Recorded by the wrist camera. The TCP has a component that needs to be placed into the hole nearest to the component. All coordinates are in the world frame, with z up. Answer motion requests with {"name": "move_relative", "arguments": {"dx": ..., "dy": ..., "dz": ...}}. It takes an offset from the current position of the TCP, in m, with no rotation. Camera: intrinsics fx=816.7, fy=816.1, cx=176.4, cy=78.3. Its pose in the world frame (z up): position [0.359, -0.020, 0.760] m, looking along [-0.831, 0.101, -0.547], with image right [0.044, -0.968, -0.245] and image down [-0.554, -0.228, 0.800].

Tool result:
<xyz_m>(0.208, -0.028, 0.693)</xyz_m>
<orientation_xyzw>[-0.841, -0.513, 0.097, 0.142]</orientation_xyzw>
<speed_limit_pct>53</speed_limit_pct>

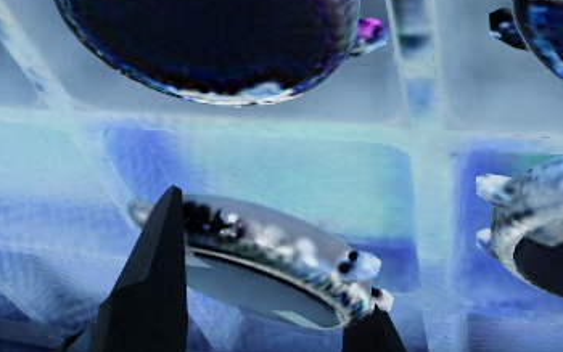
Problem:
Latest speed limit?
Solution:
53%
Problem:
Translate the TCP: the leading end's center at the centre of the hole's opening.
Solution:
{"name": "move_relative", "arguments": {"dx": -0.001, "dy": 0.000, "dz": -0.004}}
